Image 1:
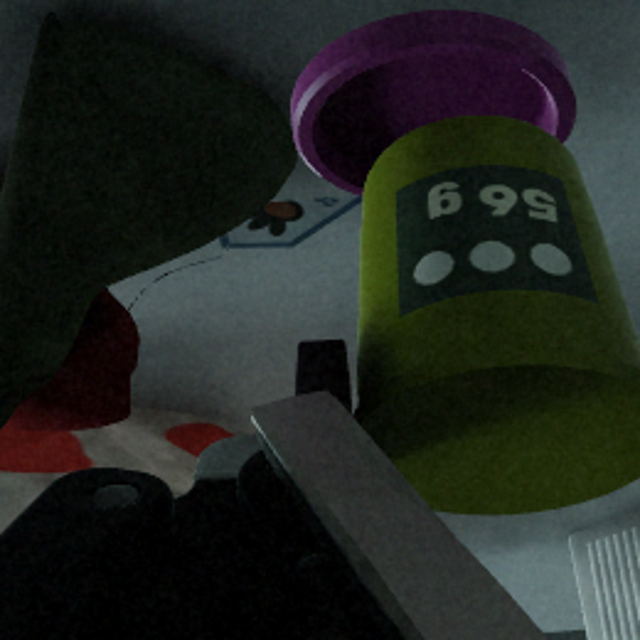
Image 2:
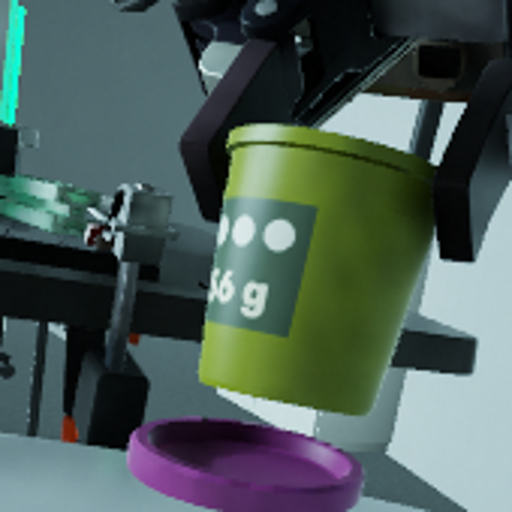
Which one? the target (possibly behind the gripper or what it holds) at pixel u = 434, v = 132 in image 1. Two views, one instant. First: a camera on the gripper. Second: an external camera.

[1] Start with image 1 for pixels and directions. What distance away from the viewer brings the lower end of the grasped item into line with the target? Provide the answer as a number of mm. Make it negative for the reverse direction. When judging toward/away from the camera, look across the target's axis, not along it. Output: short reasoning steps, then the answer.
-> Image 1: leading end at (471,188), target at (434,132)
Image 2: leading end at (285,398), target at (251,448)
Let g be the gap along the axis, d the offset away from image 1's camera, and s the offset to the right in image 1
s ≈ 5.3 mm
In image 1 it looks 9.9 mm out along the axis: 0.82 g + 0.57 d - 0.01 s = 9.9
In image 2 it looks 11.5 mm out along the axis: 0.97 g - 0.25 d - 0.07 s = 11.5
Solving: g = 12.2 mm, d = -0.1 mm
So: 0.1
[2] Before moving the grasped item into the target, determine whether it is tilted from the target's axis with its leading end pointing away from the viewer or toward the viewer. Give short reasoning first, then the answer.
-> If it were straight, the grasped item would be seen about 58° from end-on
It's seen about 50° from end-on
Its tail end leans 58 - 50 = 8° toward the viewer, so its leading end points away from the viewer
So: away
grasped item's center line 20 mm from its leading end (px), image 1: (480,283)
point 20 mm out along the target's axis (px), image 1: (443,230)
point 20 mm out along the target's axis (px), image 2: (266,356)
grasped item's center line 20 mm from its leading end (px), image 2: (304,303)
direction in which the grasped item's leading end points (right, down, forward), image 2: [-0.20, 0.98, 0.08]
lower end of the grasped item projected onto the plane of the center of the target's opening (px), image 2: (275,454)
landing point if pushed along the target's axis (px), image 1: (465,129)
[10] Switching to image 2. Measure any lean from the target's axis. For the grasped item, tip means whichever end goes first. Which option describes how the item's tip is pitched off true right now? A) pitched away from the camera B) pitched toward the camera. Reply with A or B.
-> B
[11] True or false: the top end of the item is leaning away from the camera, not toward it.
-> True
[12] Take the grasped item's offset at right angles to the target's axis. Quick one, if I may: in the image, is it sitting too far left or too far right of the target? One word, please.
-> right
